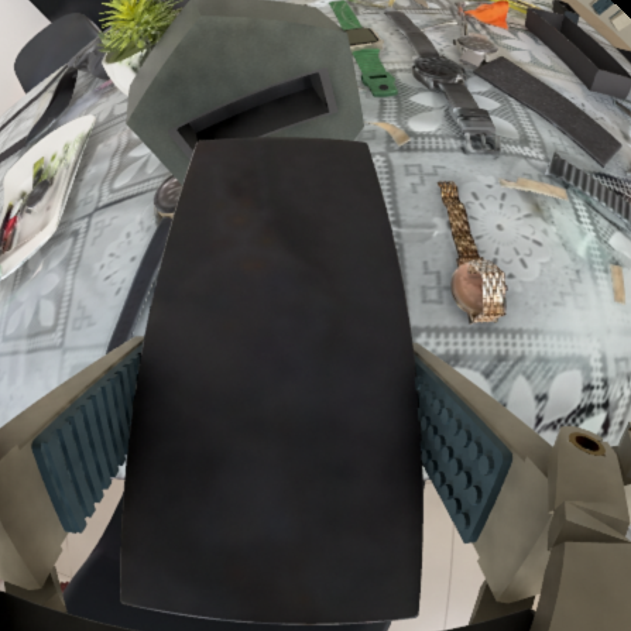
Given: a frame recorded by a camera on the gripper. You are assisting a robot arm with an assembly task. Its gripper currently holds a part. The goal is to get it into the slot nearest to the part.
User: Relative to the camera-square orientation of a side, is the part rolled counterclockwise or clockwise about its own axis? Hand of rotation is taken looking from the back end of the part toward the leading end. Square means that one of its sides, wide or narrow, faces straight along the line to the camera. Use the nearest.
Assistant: Counterclockwise

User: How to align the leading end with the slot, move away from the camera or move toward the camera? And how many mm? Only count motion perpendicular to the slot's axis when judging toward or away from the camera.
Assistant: Away, 3 mm

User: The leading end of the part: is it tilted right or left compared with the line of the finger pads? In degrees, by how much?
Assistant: Right, 1°

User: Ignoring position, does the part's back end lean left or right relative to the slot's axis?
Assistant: Left

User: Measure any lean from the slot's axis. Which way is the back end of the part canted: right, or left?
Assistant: It's canted left.

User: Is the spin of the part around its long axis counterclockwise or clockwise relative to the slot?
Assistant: Clockwise

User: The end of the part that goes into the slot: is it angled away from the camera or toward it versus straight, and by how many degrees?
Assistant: Away from the camera, 10°
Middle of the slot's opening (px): (255, 116)
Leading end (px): (282, 158)
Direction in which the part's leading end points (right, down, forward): [0.04, -0.95, 0.32]
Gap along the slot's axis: 40 mm
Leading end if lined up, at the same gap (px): (274, 166)
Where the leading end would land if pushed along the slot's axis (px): (261, 109)
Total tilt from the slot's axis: 17°
